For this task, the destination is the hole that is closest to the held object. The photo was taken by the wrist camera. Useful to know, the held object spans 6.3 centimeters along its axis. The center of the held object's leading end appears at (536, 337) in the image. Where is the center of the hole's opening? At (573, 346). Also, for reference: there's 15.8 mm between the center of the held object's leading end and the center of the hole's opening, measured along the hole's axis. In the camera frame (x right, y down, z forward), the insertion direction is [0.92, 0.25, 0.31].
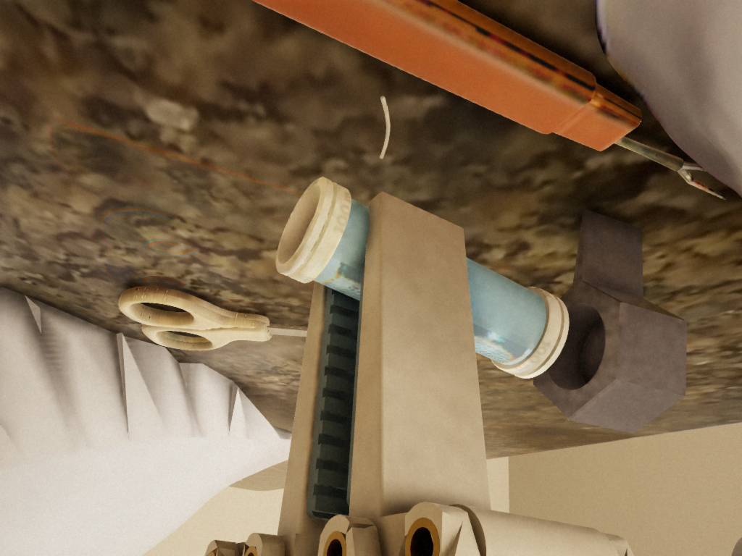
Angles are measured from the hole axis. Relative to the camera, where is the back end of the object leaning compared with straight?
Toward the camera
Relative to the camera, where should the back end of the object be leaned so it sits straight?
Away from the camera
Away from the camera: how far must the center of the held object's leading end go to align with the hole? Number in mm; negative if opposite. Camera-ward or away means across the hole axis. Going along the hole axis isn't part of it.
7.1
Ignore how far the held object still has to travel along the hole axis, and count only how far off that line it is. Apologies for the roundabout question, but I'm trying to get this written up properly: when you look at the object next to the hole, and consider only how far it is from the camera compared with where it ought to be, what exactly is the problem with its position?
It's too close to the camera
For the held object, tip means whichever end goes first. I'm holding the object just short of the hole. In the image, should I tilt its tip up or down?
Up
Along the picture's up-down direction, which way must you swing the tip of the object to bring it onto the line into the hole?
Upward
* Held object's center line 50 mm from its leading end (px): (346, 247)
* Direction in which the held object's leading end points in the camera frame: [0.84, 0.39, 0.37]
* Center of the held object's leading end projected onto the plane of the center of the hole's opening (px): (592, 351)
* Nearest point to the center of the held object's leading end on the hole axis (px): (519, 332)
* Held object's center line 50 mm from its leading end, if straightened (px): (329, 283)
